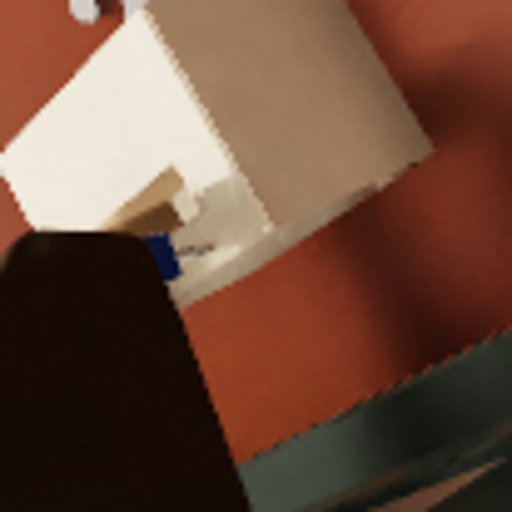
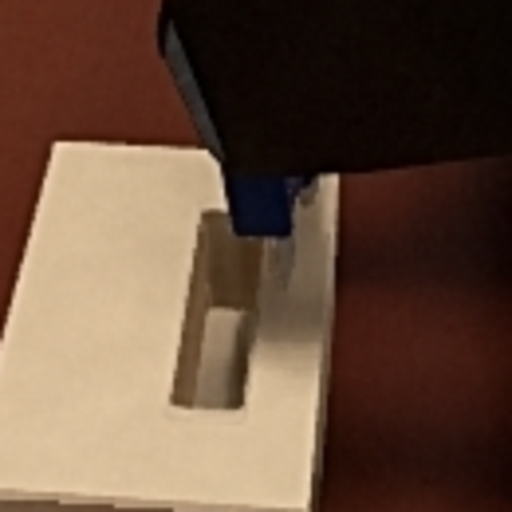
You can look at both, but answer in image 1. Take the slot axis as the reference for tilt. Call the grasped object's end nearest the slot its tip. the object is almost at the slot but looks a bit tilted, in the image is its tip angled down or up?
its tip is angled down.
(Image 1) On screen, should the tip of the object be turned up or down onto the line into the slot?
up
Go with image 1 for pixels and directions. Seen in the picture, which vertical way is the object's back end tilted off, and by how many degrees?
Up, 8°
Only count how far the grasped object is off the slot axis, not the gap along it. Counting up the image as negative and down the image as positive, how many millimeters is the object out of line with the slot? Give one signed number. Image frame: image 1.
+4.7 mm
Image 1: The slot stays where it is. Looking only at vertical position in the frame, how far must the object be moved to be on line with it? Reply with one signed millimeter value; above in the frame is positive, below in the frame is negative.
+4.7 mm
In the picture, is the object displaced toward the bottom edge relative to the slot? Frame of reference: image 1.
Yes
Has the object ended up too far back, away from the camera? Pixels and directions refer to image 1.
No
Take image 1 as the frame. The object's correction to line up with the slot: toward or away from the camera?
Away
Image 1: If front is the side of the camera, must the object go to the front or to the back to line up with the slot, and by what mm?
To the back, 5.9 mm.
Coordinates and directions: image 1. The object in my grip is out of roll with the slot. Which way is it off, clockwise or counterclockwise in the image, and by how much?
Clockwise, by 7°.
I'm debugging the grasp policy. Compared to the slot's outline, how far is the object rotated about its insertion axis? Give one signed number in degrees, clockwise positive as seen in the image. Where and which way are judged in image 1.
7°
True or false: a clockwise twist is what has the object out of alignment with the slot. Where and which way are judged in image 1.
True
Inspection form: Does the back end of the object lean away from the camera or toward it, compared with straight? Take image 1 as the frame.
The back end leans 6° toward the camera.
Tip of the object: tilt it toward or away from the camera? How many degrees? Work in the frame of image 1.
Toward, 6°
